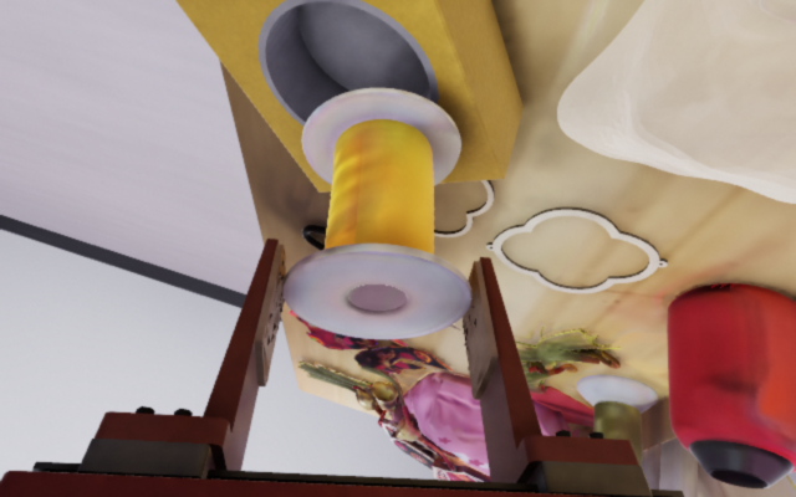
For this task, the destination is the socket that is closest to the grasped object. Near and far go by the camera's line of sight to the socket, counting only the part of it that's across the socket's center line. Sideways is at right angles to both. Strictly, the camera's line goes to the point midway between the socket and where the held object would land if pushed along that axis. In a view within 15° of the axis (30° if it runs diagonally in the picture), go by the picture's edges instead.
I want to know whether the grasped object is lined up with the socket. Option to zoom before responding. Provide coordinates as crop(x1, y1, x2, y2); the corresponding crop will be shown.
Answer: crop(220, 0, 620, 400)
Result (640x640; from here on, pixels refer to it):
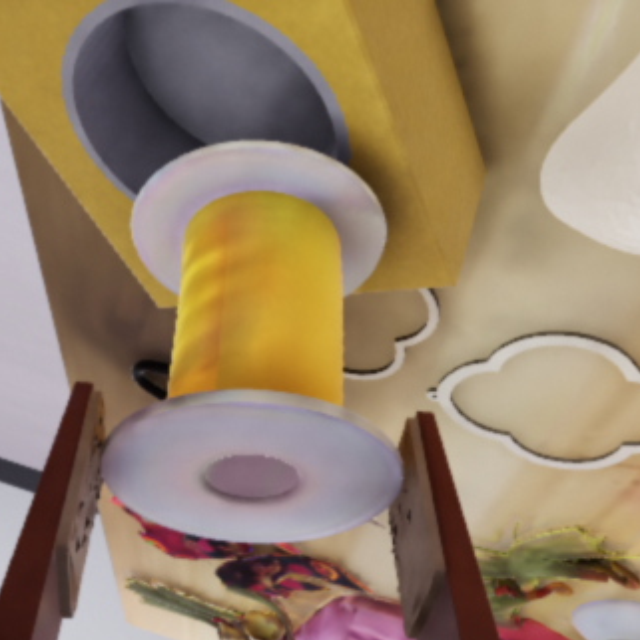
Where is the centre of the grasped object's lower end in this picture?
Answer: [258, 235]
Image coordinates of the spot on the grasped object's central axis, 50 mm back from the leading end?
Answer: [248, 414]
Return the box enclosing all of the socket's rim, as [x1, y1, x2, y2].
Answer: [72, 2, 336, 235]
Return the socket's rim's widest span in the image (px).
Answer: 287 px
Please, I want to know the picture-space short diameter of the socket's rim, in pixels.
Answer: 204 px
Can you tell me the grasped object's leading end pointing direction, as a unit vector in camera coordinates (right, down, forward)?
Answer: [0.03, -0.85, 0.52]
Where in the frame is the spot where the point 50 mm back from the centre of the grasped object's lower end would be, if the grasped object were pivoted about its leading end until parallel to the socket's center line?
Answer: [183, 401]
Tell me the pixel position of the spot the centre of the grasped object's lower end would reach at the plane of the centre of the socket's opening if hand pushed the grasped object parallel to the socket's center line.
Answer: [277, 193]
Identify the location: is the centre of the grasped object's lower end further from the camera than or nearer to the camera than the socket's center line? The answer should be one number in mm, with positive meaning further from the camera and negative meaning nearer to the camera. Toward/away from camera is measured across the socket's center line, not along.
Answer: 5.6
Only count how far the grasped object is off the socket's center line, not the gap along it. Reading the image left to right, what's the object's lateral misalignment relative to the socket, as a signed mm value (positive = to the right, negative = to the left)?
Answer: +22.6 mm
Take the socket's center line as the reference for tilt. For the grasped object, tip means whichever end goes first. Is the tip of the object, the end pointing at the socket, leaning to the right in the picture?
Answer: No
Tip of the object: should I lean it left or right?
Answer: Right.
